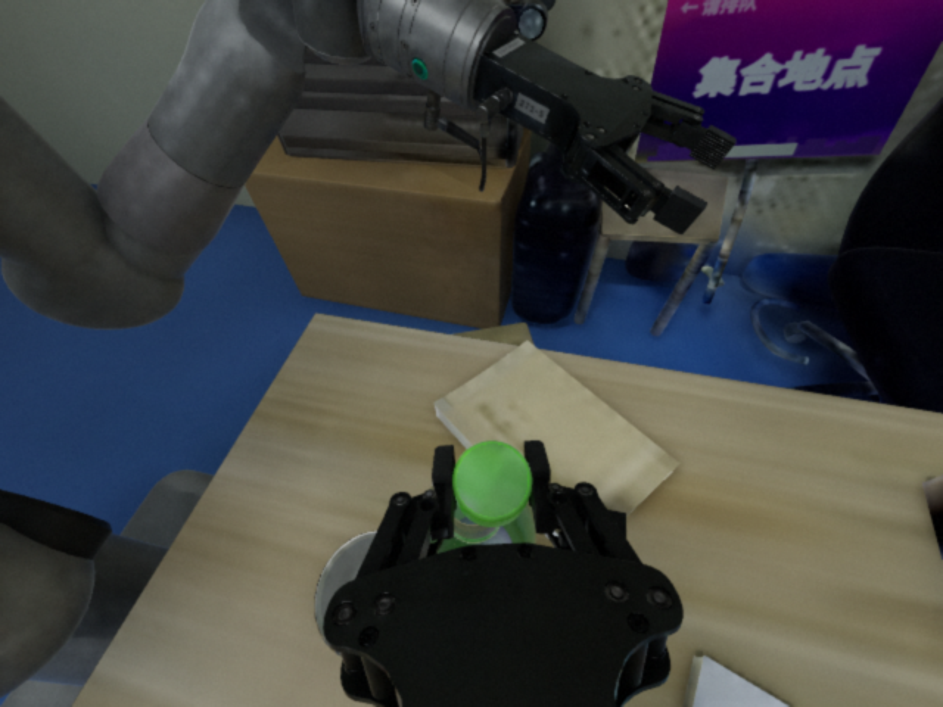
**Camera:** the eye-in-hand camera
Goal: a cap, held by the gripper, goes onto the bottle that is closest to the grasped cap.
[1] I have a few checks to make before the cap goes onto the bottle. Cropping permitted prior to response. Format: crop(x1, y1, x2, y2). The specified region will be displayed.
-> crop(420, 380, 600, 560)
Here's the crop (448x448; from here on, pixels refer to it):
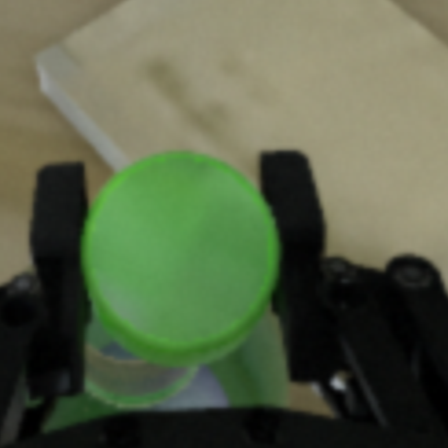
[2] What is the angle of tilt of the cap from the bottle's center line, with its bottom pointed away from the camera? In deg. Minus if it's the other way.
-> 8
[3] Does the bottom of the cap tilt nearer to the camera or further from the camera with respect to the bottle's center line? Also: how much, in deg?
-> 8° further
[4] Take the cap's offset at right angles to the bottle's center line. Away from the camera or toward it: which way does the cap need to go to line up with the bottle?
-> toward
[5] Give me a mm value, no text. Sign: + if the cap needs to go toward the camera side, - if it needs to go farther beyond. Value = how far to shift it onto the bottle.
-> 1.9
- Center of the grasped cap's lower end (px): (178, 267)
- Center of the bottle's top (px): (132, 291)
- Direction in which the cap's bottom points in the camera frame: [0.05, 0.47, 0.88]
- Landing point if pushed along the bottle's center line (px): (178, 277)
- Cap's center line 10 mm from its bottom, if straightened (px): (178, 245)
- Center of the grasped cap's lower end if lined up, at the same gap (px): (131, 282)
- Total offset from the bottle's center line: 8.0 mm
